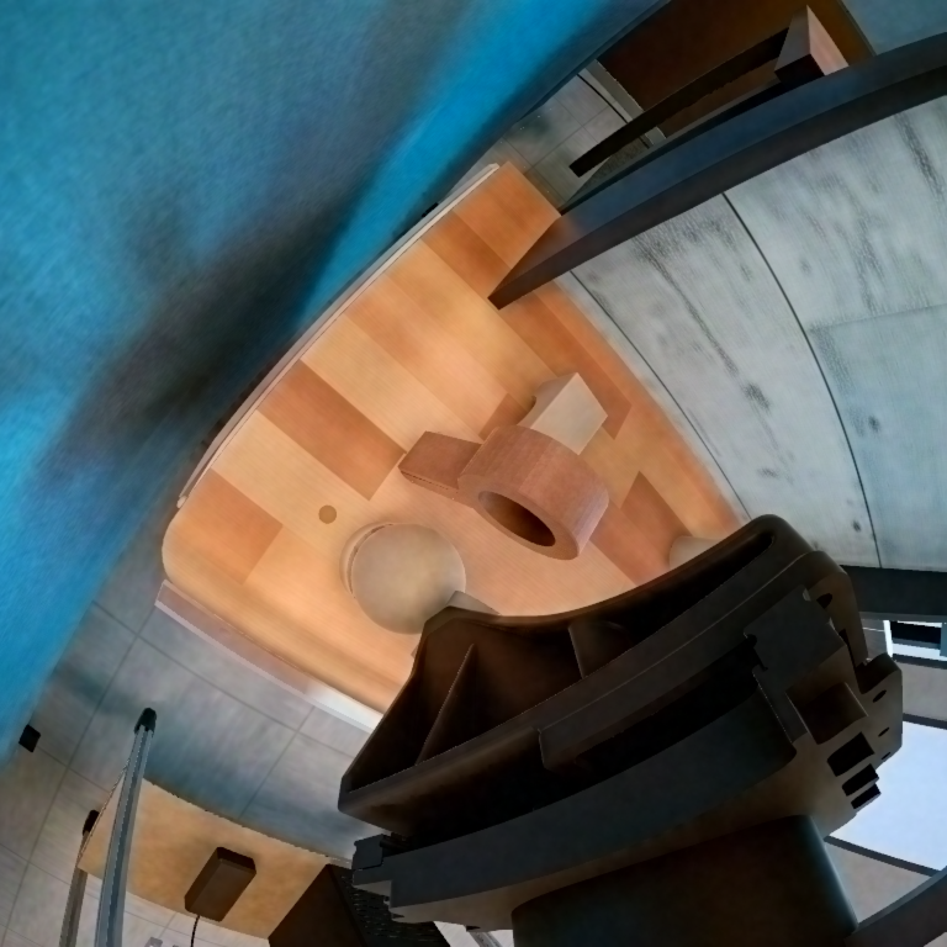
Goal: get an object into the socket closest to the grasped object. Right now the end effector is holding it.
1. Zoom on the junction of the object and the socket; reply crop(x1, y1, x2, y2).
crop(380, 410, 620, 650)
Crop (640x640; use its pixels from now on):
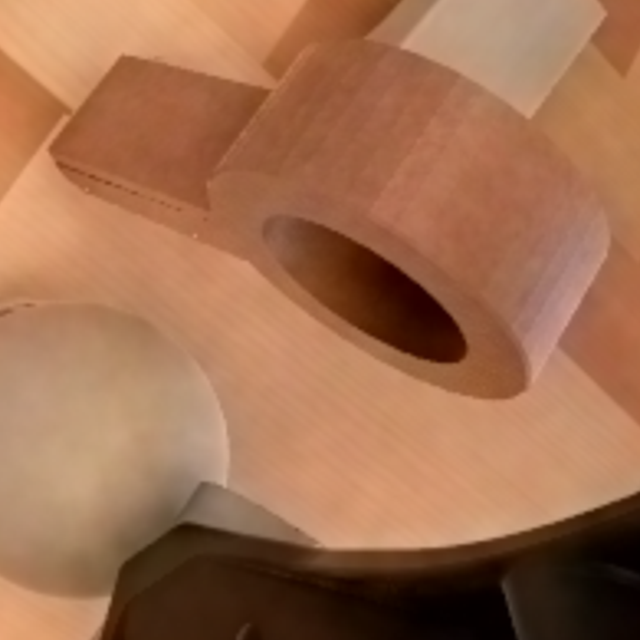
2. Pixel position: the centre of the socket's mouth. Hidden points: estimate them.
[362, 292]
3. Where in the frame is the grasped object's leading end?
[290, 540]
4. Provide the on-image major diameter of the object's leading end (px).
216 px
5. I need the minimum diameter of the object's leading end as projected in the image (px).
28 px
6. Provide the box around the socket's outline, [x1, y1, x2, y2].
[261, 215, 467, 363]
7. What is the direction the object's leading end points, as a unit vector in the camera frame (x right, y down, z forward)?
[0.55, -0.76, 0.35]
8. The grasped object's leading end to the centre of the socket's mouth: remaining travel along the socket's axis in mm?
32 mm
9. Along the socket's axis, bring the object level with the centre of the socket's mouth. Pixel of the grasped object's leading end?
[417, 346]
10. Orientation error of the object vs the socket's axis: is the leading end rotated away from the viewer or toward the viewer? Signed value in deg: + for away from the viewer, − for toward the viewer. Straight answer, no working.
1
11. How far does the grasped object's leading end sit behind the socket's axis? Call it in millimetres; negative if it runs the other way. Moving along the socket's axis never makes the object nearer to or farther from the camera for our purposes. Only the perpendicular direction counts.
7
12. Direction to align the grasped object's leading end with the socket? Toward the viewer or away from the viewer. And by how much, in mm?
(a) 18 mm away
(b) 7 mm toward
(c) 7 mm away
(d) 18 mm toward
b
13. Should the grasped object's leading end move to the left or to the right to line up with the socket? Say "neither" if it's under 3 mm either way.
left
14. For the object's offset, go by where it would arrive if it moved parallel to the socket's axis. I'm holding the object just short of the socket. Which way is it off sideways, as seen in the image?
Right.
